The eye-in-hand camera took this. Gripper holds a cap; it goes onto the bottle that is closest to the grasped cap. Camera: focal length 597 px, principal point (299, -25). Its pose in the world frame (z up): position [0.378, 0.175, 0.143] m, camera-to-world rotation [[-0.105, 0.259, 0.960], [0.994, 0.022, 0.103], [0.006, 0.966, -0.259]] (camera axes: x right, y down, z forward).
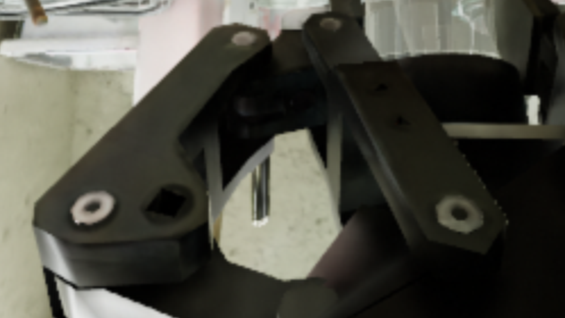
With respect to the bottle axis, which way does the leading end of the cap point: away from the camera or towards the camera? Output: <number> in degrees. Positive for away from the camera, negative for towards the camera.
13
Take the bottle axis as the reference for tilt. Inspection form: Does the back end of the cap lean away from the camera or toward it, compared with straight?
The back end leans 13° toward the camera.
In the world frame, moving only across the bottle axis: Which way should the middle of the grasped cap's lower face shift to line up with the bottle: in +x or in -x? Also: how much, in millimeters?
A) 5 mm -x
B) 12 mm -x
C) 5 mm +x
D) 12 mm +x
D
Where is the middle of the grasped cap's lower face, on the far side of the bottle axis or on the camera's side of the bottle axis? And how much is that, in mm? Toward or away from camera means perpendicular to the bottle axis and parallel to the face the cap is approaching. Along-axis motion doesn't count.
Hard to tell from this view: somewhere between 24 mm to the camera's side and 2 mm to the camera's side. A closer look or another angle would help.
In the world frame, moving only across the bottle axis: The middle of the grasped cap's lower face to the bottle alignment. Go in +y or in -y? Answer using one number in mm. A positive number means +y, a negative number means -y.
4
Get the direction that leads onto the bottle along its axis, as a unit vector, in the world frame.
[0.00, 0.00, -1.00]
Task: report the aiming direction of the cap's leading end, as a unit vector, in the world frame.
[0.22, 0.03, -0.97]
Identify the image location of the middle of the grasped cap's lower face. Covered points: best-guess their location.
(434, 81)
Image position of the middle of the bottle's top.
(431, 58)
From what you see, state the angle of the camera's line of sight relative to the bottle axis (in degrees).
83
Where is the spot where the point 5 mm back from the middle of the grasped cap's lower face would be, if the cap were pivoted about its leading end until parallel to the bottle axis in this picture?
(435, 102)
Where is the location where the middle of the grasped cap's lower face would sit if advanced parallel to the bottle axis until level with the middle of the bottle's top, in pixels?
(432, 52)
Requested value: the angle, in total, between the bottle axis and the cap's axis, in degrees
13
